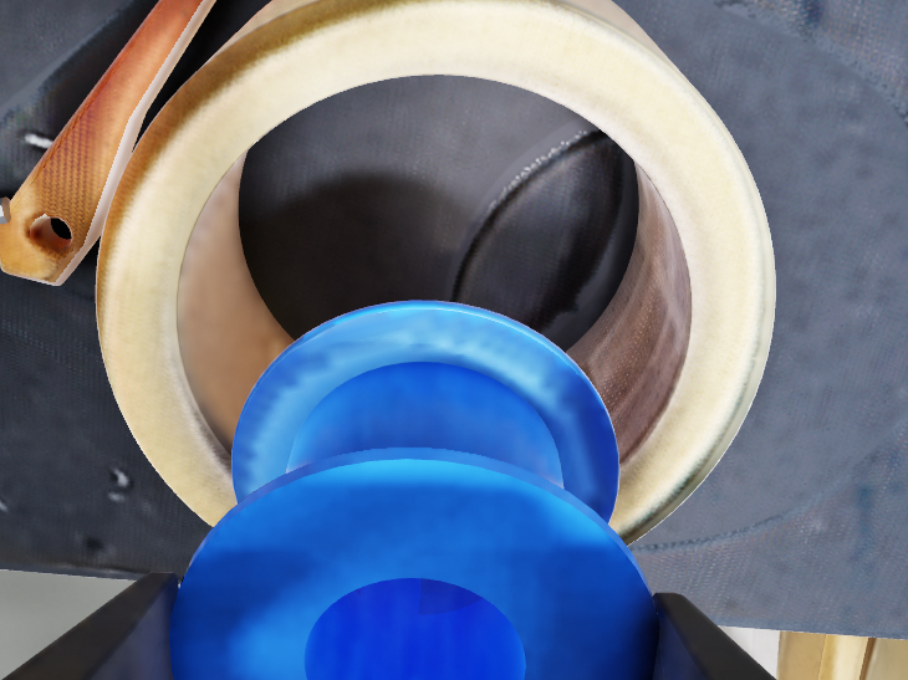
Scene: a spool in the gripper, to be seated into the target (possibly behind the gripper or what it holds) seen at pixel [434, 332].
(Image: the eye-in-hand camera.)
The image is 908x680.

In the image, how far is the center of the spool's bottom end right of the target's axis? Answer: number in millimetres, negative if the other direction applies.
-0.4
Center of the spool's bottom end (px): [425, 472]
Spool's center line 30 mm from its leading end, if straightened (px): [418, 631]
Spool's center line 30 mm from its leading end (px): [417, 637]
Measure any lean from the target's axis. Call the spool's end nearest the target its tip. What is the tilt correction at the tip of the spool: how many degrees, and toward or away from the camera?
1.5° away from the camera
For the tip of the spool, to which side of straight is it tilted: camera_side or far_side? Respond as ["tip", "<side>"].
["tip", "camera_side"]
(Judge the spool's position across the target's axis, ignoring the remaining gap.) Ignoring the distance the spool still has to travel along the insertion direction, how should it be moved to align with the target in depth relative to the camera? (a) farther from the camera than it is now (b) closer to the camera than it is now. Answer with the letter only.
b
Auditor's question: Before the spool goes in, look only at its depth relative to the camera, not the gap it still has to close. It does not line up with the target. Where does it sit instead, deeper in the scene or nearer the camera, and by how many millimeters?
Deeper in the scene, 6.2 mm
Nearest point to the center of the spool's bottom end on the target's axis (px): [430, 431]
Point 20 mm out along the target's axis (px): [431, 397]
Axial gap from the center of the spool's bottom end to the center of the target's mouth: 29.0 mm
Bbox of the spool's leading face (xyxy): [234, 299, 618, 620]
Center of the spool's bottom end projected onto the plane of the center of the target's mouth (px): [429, 368]
